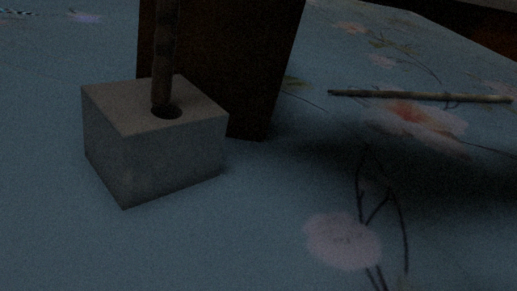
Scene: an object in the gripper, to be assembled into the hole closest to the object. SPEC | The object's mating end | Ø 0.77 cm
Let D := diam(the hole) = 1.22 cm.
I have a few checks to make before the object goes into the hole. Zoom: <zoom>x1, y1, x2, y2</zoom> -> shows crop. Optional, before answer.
<zoom>110, 40, 210, 140</zoom>
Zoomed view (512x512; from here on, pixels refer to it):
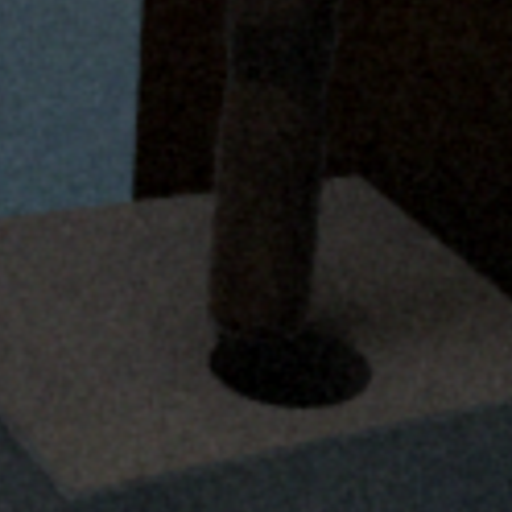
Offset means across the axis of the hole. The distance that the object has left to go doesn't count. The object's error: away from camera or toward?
Away from the camera.
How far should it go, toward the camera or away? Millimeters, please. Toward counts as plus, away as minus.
+2.3 mm
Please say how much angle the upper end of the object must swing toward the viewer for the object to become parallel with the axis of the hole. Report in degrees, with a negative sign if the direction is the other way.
0
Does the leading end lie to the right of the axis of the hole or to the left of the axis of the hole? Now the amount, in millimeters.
Left, 2.8 mm
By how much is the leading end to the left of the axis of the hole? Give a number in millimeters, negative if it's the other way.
2.8
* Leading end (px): [257, 321]
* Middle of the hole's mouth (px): [291, 366]
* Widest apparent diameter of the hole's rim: 164 px
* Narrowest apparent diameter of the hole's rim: 79 px
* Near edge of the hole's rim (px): [288, 407]
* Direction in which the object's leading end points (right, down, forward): [-0.22, 0.81, 0.54]
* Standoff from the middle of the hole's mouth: 2.4 mm
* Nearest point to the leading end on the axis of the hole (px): [293, 339]
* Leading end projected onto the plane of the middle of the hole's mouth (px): [255, 348]
